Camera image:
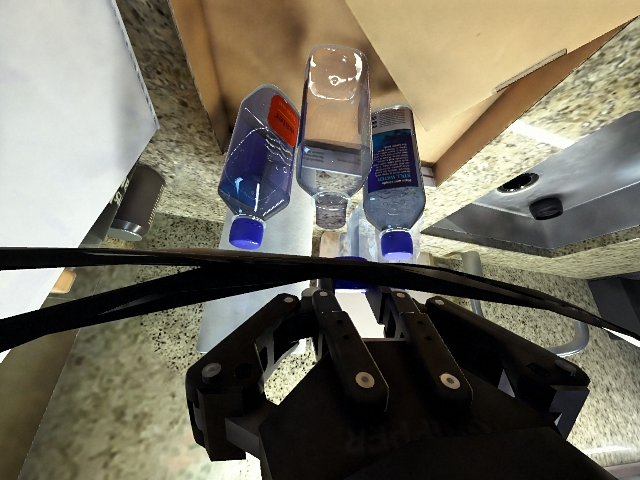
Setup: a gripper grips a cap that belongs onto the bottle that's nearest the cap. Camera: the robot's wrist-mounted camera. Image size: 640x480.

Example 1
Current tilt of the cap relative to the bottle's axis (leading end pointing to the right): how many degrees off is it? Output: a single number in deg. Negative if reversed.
-1

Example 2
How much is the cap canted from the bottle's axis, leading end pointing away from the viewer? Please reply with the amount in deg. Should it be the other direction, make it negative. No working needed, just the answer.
-6

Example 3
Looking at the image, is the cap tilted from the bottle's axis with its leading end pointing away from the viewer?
no

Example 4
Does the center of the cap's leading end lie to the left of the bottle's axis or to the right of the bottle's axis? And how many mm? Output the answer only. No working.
13.1 mm right

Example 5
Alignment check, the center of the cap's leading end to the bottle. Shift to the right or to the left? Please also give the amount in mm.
13.1 mm left

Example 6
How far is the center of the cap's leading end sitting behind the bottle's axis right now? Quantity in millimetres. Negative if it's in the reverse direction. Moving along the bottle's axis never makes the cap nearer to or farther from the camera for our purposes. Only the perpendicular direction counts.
1.4
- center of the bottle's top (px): (330, 223)
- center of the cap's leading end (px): (347, 260)
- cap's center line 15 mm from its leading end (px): (347, 281)
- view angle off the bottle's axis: 63 deg
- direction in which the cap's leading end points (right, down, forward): [0.02, -0.96, 0.29]
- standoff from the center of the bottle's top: 29.3 mm
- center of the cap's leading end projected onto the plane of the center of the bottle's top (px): (347, 224)
